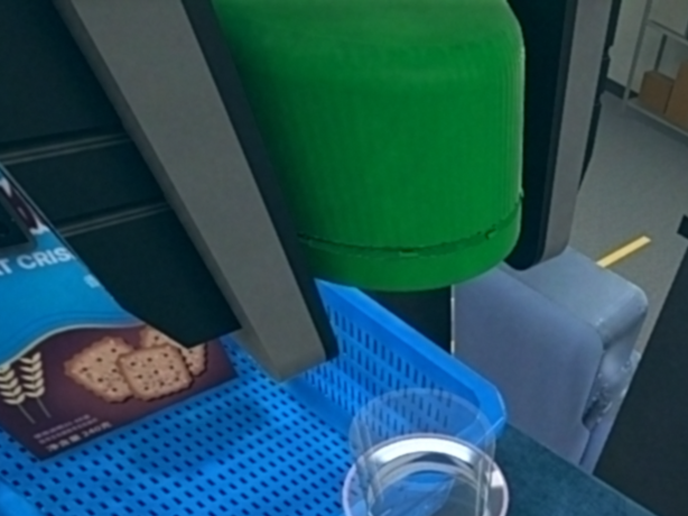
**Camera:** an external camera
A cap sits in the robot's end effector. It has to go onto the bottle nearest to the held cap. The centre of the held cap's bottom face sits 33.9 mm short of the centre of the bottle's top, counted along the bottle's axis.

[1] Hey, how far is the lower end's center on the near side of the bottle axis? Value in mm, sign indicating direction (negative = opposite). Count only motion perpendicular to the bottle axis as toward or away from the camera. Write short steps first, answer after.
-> Lower end at (387, 207), bottle at (425, 435)
Gap along the axis ≈ 33.9 mm
Pushed straight on, it lands at (411, 422)
Its miss has a component of 13.9 px to the far side
Scale that way ≈ 4.1 px/mm
Offset = 13.9 / 4.1 = 3.4 mm
Final answer: -3.4
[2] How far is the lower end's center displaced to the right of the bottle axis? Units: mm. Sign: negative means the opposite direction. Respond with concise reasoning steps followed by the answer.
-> Lower end at (387, 207), bottle at (425, 435)
Gap along the axis ≈ 33.9 mm
Pushed straight on, it lands at (411, 422)
Its miss has a component of 13.0 px left
Scale that way ≈ 5.86 px/mm
Offset = 13.0 / 5.86 = 2.2 mm
Final answer: -2.2
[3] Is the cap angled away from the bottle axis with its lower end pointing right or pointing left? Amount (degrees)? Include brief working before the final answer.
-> Lower end at (387, 207)
10 mm back along its center line: (364, 89)
If it were straight, that would be at (374, 89)
The difference has a component of 10.1 px left
At about 11.67 px/mm, that's 10.1 / 11.67 = 0.9 mm
Its top leans asin(0.9 / 10) = 5° that way, so its lower end points right
Final answer: 5 degrees right
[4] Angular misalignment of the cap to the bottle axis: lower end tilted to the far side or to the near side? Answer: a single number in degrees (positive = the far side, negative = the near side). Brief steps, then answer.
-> Lower end at (387, 207)
10 mm back along its center line: (364, 89)
If it were straight, that would be at (374, 89)
The difference has a component of 2.1 px to the near side
At about 3.87 px/mm, that's 2.1 / 3.87 = 0.5 mm
Its top leans asin(0.5 / 10) = 3° that way, so its lower end points to the far side
Final answer: 3
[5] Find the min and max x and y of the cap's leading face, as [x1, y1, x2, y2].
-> [235, 140, 519, 292]
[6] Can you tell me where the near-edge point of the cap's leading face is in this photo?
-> (394, 292)
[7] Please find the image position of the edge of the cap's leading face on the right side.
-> (518, 215)
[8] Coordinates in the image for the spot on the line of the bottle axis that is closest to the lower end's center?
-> (409, 225)
